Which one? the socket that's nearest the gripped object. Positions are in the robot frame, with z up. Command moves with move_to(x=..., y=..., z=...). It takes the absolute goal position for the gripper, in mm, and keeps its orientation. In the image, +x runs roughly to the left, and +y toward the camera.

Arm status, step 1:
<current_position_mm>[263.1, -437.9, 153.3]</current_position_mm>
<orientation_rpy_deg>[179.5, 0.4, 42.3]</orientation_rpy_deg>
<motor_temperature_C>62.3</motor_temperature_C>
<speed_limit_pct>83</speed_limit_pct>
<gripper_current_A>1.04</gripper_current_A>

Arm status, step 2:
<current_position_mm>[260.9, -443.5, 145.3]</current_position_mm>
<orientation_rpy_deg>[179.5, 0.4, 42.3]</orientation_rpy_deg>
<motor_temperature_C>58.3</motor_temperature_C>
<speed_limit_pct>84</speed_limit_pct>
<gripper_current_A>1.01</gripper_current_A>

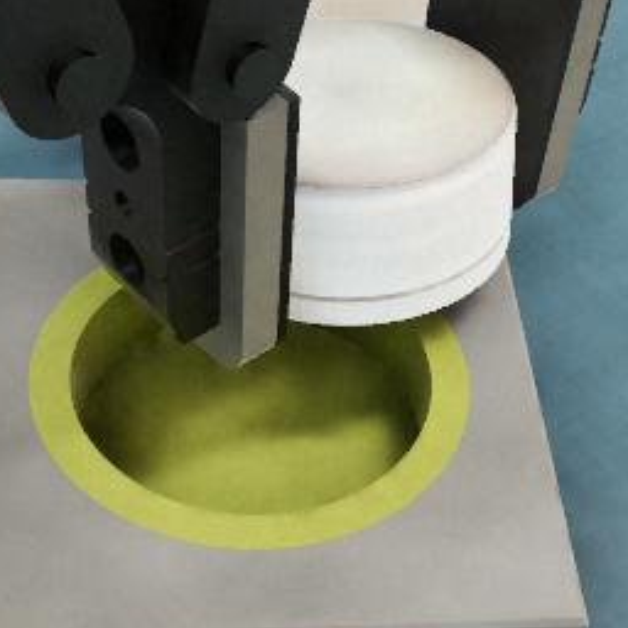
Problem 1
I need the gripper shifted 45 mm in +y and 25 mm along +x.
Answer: move_to(x=285.9, y=-398.5, z=145.3)

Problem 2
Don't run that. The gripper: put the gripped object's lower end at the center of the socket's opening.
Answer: move_to(x=271.3, y=-419.8, z=142.3)

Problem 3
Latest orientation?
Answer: [179.5, 0.4, 42.3]

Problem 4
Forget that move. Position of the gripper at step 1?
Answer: [263.1, -437.9, 153.3]
